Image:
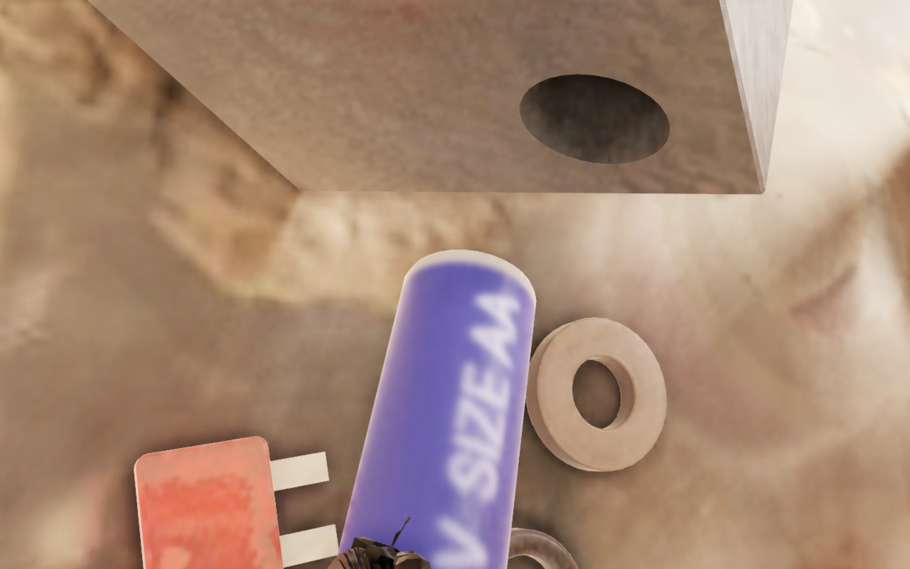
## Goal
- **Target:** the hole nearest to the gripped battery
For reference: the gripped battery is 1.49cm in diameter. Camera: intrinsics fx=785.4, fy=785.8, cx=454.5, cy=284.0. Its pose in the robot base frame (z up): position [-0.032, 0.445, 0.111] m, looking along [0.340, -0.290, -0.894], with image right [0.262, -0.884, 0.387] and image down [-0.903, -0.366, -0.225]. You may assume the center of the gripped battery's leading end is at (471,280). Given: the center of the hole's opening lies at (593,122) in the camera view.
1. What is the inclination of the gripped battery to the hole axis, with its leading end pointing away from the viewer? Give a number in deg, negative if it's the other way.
17

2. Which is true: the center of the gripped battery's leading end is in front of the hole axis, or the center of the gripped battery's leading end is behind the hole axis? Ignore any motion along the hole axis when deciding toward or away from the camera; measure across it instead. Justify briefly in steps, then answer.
Leading end at (471,280), hole at (593,122)
Gap along the axis ≈ 15.5 mm
Pushed straight in, it lands at (504,164)
Its miss has a component of 61.6 px away from the viewer
Scale that way ≈ 4.73 px/mm
Offset = 61.6 / 4.73 = 13.0 mm
Answer: Behind

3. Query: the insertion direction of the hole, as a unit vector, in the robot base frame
[1.00, 0.00, 0.00]

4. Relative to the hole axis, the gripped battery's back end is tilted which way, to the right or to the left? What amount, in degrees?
5° right

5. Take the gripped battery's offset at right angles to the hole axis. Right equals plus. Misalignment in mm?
-8.3 mm

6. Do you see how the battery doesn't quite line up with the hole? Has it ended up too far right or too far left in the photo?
It's ended up too far left.

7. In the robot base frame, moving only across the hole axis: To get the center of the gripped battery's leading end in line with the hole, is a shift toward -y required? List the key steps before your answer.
Move to the right ≈ 8.3 mm, along [0.00, -0.93, 0.38]
Move away from the viewer ≈ -13.0 mm, along [0.00, -0.38, -0.93]
y: 8.3 × -0.93 + -13.0 × -0.38 = -2.8 mm
Answer: Yes

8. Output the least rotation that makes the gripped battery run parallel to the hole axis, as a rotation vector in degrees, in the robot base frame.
[0, -18, 1]
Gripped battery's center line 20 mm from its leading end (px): (443,439)
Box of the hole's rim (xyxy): [519, 74, 669, 163]
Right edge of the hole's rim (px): (667,140)
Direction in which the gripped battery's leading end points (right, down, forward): [0.15, -0.78, 0.61]
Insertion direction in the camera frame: [0.26, -0.90, 0.34]
